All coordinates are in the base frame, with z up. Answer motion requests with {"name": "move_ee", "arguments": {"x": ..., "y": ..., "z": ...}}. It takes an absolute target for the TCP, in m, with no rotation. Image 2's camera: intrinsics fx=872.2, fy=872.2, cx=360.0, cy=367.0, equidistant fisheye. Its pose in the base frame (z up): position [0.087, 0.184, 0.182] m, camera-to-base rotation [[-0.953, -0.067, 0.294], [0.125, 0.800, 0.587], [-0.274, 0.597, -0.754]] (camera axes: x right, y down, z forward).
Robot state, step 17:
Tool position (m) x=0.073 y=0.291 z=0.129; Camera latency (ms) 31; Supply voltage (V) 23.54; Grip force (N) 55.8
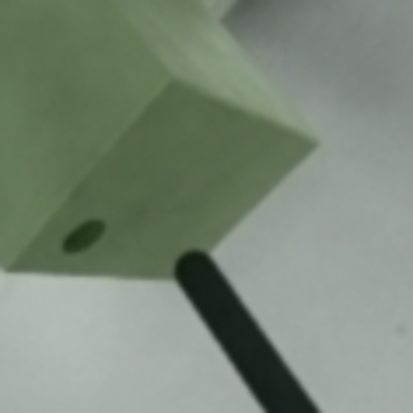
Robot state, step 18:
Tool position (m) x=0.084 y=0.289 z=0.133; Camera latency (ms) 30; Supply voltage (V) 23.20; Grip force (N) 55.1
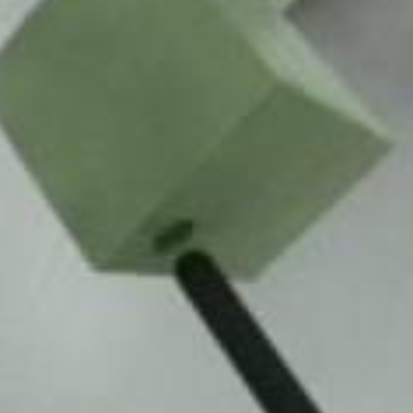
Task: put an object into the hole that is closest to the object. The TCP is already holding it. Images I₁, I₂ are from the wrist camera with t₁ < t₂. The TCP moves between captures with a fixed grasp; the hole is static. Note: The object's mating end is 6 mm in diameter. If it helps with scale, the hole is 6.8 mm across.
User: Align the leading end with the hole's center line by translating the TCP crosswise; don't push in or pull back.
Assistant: {"name": "move_ee", "arguments": {"x": 0.083, "y": 0.287, "z": 0.134}}
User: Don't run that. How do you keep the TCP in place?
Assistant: {"name": "move_ee", "arguments": {"x": 0.084, "y": 0.289, "z": 0.133}}
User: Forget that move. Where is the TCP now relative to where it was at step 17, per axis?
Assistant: x=0.011 y=-0.002 z=0.004
